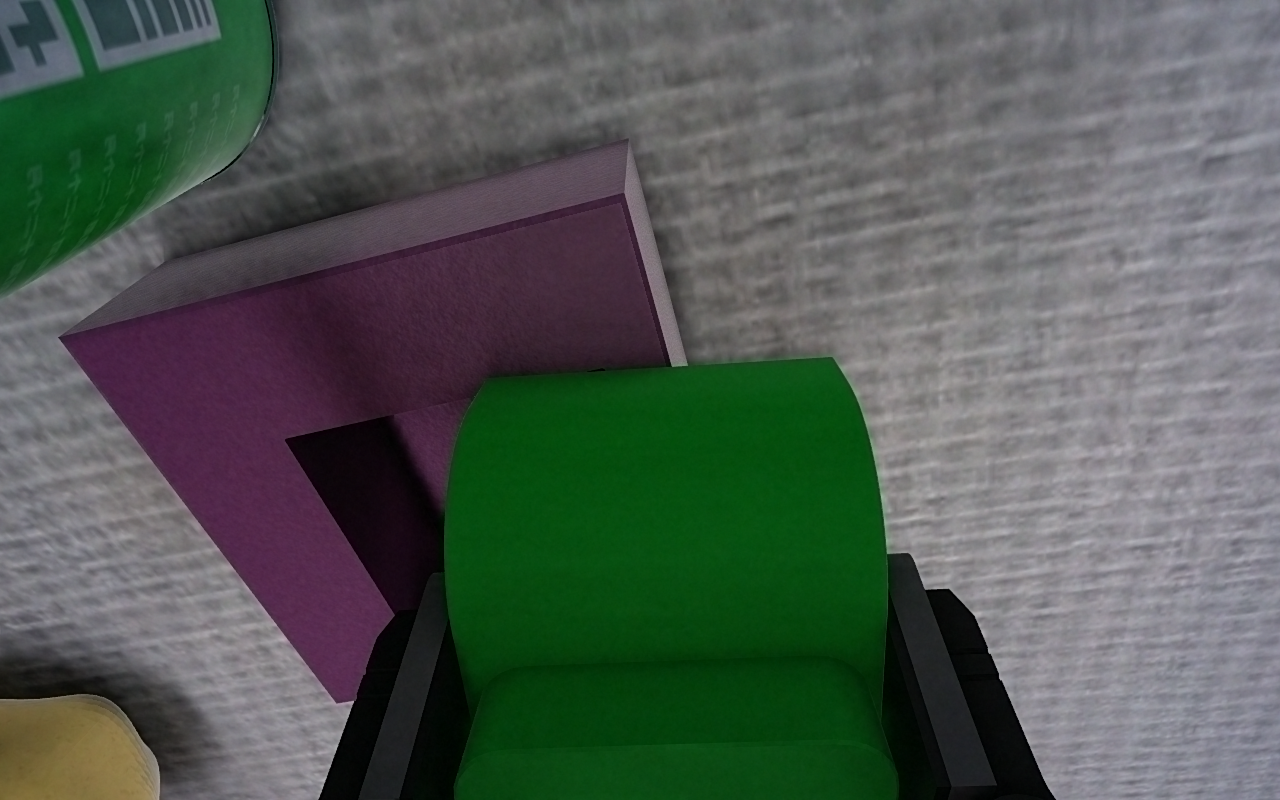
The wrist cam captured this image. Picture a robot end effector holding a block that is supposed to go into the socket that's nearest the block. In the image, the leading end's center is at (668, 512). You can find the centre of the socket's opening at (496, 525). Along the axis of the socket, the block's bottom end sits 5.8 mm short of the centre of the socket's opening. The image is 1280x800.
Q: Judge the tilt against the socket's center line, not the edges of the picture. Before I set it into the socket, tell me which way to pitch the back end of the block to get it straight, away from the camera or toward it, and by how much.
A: Away from the camera by 10°
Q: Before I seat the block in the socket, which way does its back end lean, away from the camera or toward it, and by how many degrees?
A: Toward the camera, by 10 degrees.
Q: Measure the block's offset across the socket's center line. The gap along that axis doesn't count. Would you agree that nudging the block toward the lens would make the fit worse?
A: Yes
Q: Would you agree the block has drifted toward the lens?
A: Yes
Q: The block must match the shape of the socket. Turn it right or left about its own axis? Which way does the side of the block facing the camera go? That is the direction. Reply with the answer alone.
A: Left
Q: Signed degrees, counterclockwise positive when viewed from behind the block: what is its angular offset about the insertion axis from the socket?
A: -10
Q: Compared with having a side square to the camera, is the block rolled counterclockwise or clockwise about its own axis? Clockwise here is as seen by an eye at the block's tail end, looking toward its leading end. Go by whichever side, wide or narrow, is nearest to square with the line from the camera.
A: Counterclockwise
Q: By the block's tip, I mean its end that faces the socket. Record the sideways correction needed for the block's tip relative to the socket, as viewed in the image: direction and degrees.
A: Left, 3°
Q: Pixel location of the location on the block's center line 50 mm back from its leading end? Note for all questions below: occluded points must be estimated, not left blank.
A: (668, 718)
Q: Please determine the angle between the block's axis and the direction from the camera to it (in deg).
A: 31 degrees
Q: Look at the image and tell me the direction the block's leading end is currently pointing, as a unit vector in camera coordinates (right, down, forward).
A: [0.03, -0.39, 0.92]
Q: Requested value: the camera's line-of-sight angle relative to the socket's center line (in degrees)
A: 43 degrees
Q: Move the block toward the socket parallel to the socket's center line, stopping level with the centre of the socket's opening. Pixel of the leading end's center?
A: (667, 492)
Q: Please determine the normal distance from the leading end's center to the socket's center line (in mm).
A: 35 mm
